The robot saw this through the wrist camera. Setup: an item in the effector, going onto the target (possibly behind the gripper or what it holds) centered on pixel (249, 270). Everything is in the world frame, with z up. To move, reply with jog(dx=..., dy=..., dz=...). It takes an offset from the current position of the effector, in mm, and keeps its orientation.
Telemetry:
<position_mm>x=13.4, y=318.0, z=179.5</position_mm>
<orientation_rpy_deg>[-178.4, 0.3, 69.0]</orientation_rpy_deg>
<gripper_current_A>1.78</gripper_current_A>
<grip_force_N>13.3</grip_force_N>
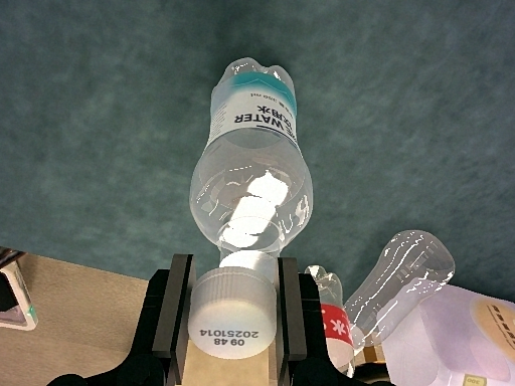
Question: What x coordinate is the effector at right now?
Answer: 13.4 mm
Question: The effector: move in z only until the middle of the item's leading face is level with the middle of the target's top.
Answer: jog(dx=0.0, dy=0.0, dz=-19.1)
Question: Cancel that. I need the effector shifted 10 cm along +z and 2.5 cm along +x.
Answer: jog(dx=25.0, dy=0.0, dz=100.0)
